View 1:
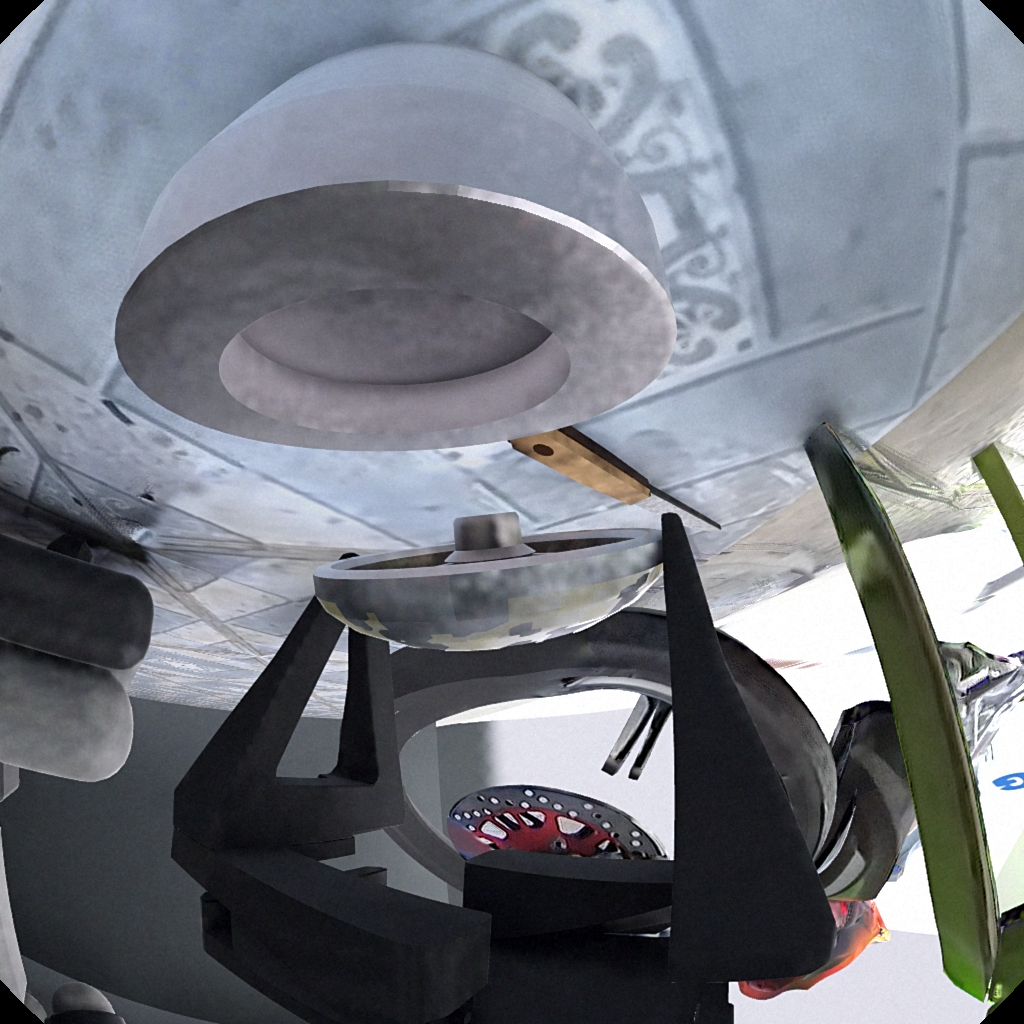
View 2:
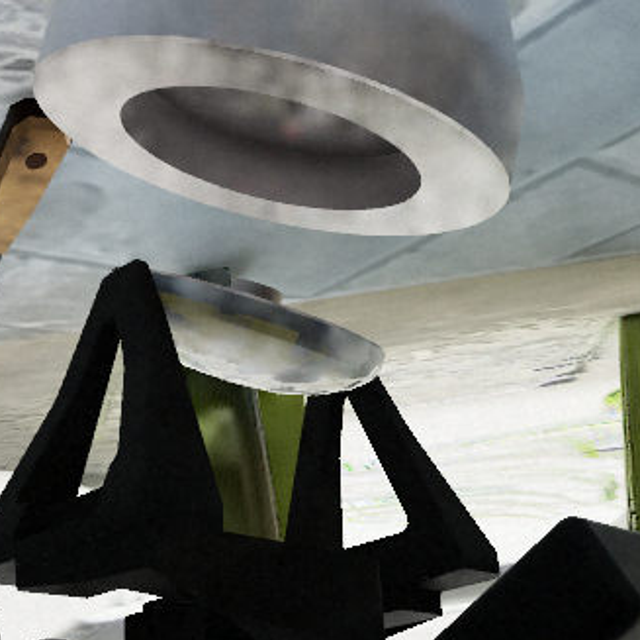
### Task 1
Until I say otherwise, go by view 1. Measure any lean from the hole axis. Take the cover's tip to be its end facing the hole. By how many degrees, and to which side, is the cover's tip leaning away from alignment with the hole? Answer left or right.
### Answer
4 degrees, left

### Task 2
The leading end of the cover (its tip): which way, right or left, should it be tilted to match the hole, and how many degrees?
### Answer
Right, 4°

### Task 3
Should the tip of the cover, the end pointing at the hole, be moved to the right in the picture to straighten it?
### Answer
Yes

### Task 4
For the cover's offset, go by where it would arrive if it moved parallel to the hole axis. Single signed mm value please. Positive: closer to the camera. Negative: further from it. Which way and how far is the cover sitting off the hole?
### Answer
-2.0

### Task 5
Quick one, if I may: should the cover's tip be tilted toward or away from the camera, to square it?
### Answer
Away

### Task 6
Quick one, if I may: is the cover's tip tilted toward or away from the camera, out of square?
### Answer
Toward

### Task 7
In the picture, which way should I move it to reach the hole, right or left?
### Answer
left
